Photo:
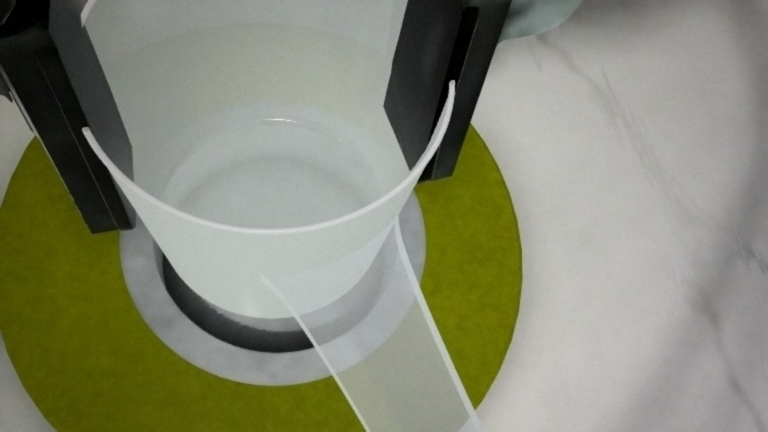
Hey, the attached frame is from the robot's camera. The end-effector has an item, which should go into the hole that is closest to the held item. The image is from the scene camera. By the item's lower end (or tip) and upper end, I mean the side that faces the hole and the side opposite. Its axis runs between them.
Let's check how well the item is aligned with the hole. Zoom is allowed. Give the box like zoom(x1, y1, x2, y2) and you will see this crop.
zoom(100, 2, 530, 432)
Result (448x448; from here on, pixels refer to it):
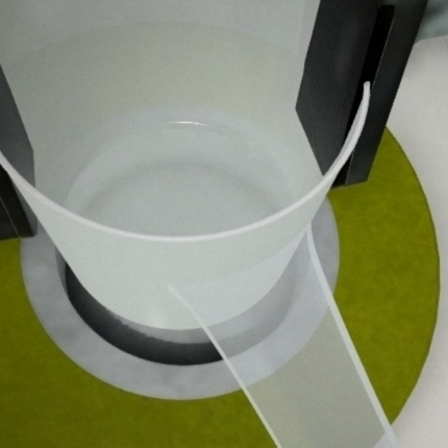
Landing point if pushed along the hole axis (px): x=180, y=229
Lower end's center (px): x=182, y=218
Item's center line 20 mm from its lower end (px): x=180, y=168
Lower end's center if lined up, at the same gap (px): x=189, y=227
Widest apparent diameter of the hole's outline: 255 px
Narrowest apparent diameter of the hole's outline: 235 px
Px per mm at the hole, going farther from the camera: 4.8

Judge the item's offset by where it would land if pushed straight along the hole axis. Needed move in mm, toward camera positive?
1.7 mm

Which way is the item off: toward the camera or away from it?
Away from the camera, 1.7 mm.
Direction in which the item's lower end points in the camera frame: [-0.15, 0.39, 0.91]

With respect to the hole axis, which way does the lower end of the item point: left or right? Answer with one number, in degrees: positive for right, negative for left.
3

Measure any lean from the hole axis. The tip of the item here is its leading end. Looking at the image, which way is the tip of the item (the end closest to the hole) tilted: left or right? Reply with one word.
right

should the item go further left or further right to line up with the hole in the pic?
further right

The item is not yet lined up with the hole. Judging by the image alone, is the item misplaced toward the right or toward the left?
Toward the left
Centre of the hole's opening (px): x=187, y=238
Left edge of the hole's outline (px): x=57, y=223
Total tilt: 3°
